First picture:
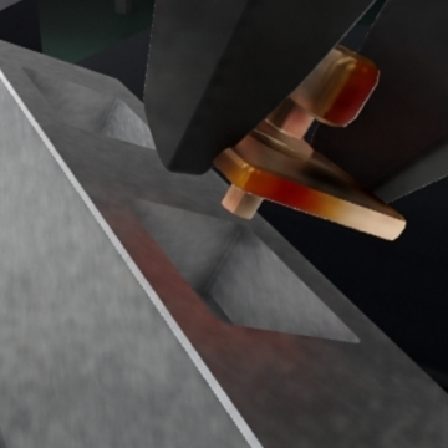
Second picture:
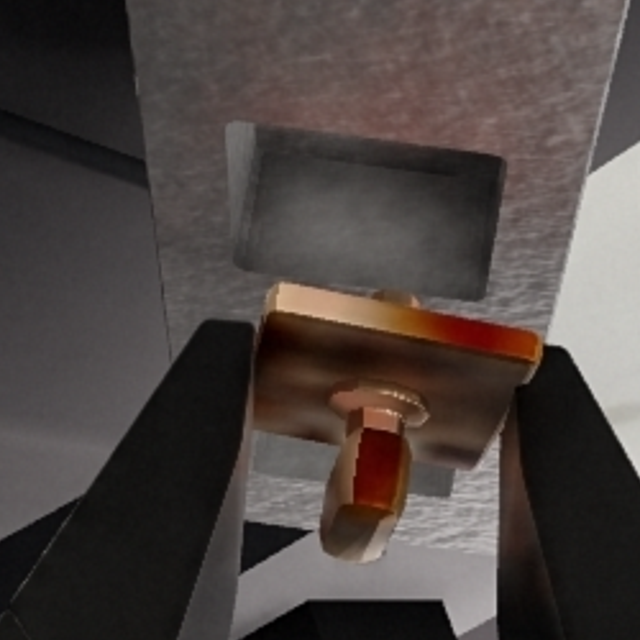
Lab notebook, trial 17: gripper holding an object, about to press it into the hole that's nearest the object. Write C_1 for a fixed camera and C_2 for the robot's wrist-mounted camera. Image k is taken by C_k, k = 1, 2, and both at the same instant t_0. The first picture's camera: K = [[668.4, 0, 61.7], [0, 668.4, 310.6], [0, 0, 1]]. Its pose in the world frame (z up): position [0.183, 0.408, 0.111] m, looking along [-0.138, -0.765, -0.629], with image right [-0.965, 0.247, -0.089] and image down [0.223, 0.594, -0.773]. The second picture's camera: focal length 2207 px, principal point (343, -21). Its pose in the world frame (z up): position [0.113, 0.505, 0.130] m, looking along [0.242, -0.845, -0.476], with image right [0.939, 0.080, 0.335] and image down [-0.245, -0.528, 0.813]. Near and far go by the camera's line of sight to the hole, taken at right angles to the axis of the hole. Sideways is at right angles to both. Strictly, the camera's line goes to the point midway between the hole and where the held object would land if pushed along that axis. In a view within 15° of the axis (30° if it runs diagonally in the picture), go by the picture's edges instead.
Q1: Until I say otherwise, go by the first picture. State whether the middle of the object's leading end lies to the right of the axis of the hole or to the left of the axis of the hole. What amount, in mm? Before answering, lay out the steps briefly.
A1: Leading end at (236, 210), hole at (234, 264)
Gap along the axis ≈ 6.3 mm
Pushed straight in, it lands at (209, 257)
Its miss has a component of 25.3 px to the left
Scale that way ≈ 8.67 px/mm
Offset = 25.3 / 8.67 = 2.9 mm
Answer: left, 2.9 mm
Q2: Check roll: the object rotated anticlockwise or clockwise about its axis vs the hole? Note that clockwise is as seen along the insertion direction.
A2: clockwise
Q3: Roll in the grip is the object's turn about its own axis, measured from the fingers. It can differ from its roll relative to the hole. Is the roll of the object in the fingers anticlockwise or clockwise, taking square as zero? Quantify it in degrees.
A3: clockwise, 6°
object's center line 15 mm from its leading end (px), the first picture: (311, 81)
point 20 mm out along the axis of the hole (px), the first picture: (330, 105)
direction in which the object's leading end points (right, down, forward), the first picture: [-0.38, 0.79, 0.48]
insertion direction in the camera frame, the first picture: [-0.37, 0.79, 0.49]
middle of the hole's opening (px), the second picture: (362, 216)
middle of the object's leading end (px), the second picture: (394, 300)
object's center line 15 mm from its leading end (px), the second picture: (365, 486)
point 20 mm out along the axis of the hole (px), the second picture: (325, 459)
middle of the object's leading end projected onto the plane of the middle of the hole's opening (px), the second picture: (404, 226)
